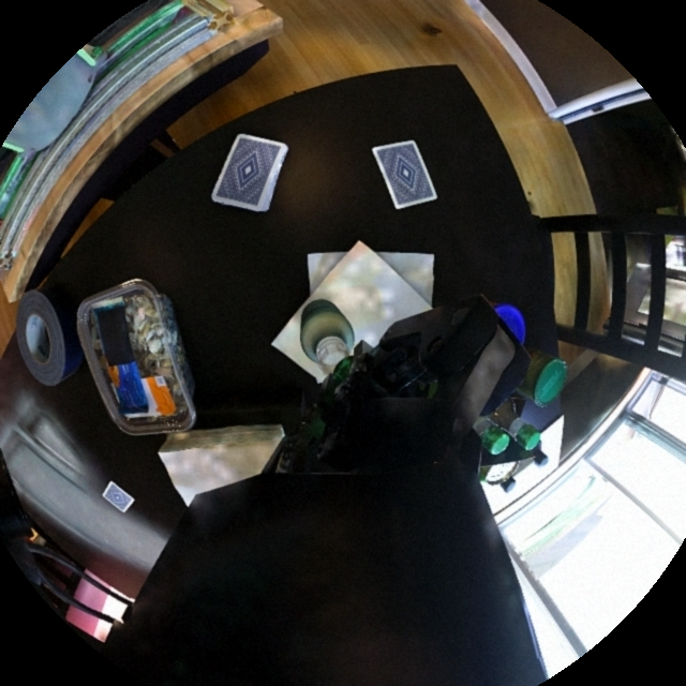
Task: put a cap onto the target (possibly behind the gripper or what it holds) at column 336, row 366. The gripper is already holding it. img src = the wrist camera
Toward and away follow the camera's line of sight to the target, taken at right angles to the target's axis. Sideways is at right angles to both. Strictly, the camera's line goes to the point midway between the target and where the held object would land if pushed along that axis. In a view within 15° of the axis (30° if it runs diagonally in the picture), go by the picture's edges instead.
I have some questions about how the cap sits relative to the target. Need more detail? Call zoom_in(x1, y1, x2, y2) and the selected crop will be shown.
zoom_in(290, 310, 400, 420)
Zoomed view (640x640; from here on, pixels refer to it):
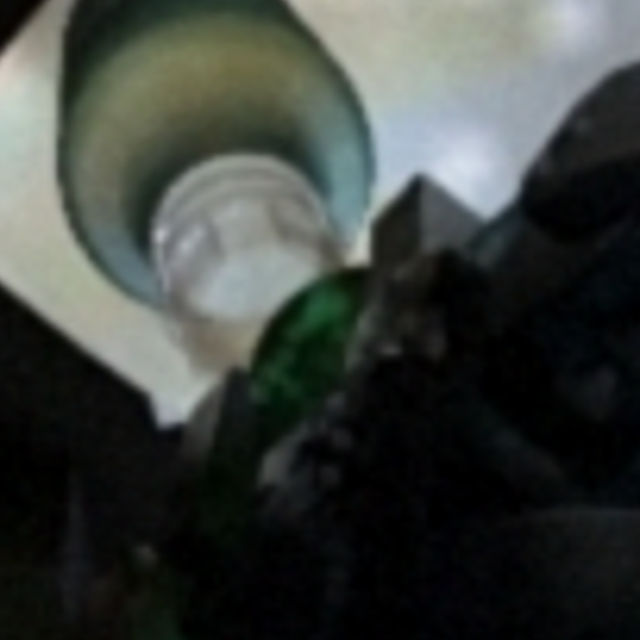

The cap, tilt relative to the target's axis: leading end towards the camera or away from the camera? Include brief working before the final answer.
Leading end at x=365, y=361
10 mm back along its center line: x=391, y=417
If it were straight, that would be at x=383, y=399
The difference has a component of 20.2 px away from the camera
At about 8.86 px/mm, that's 20.2 / 8.86 = 2.3 mm
Its rear end leans asin(2.3 / 10) = 13° that way, so its leading end points towards the camera
So: towards

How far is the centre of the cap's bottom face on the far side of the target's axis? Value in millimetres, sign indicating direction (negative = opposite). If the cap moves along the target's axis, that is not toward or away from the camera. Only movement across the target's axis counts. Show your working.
Leading end at x=365, y=361, target at x=272, y=326
Gap along the axis ≈ 8.9 mm
Pushed straight on, it lands at x=351, y=331
Its miss has a component of 33.2 px away from the camera
Scale that way ≈ 8.31 px/mm
Offset = 33.2 / 8.31 = 4.0 mm
So: 4.0
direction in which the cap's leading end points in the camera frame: [-0.23, -0.47, 0.85]
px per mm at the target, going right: 9.1
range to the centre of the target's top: 17.4 cm
